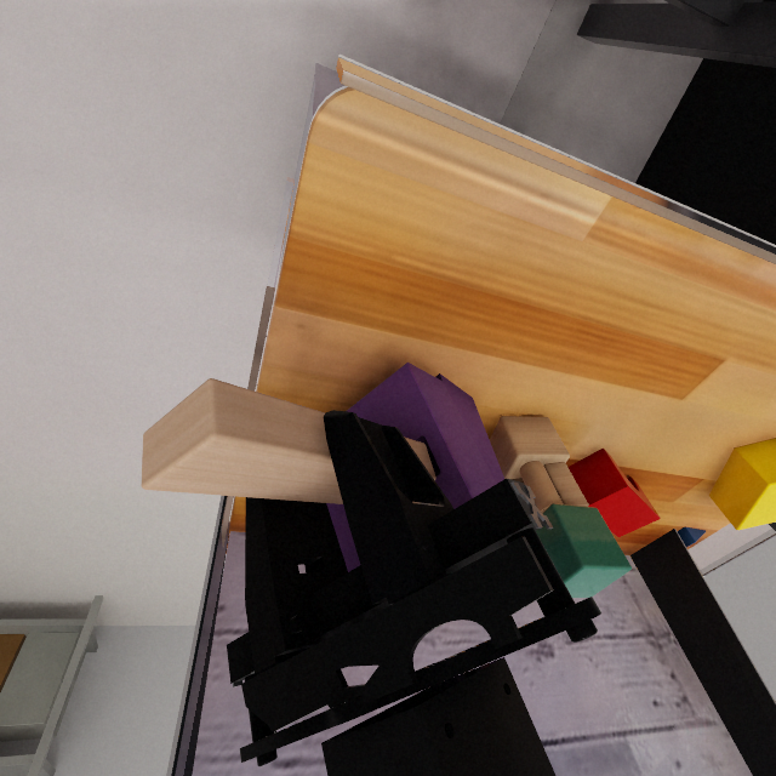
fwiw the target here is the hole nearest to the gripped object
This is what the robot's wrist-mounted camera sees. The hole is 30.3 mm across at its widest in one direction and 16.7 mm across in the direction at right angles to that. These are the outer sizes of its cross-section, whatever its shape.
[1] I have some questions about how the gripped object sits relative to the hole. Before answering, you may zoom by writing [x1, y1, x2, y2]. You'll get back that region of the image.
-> [120, 280, 470, 630]
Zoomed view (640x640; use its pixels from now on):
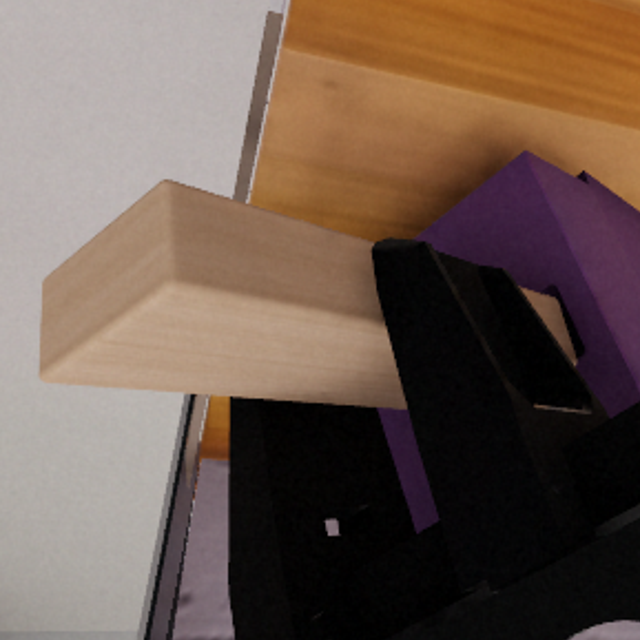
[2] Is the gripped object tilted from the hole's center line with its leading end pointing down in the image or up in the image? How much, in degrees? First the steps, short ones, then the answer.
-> Leading end at (514, 357)
50 mm back along its center line: (337, 325)
If it were straight, that would be at (337, 327)
The difference has a component of 1.9 px up in the image
At about 6.37 px/mm, that's 1.9 / 6.37 = 0.3 mm
Its rear end leans asin(0.3 / 50) = 0° that way
So: 0°
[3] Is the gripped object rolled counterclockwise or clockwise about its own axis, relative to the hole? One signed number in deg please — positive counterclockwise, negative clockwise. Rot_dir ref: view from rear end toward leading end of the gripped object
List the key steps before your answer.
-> Across its leading end, its midline runs from (504, 324) to (523, 391)
Matched to the hole, that would run from (501, 326) to (527, 389)
So it's rolled about 7° clockwise
So: -7
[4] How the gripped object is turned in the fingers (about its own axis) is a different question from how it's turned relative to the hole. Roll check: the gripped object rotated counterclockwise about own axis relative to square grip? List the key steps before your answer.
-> Across its leading end, its midline runs from (504, 324) to (523, 391)
Square in the fingers, that would run from (501, 326) to (527, 389)
So it's rolled about 7° clockwise
So: No
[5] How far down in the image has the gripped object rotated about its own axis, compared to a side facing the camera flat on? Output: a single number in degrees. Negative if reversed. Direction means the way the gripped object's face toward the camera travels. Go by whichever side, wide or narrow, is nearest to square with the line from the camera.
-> -30
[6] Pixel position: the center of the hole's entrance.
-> (515, 352)
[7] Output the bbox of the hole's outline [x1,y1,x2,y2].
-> [451, 282, 587, 422]
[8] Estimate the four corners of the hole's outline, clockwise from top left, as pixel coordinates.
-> (451, 353), (554, 282), (587, 352), (476, 422)
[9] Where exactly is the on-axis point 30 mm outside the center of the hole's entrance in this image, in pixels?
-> (421, 336)
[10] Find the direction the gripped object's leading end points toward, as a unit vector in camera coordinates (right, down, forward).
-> [0.59, 0.26, 0.76]
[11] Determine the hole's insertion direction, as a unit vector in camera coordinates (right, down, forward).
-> [0.59, 0.26, 0.76]
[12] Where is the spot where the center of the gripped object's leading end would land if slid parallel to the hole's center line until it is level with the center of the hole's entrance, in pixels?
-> (515, 357)
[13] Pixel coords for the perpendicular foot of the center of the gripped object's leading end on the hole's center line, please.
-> (513, 352)
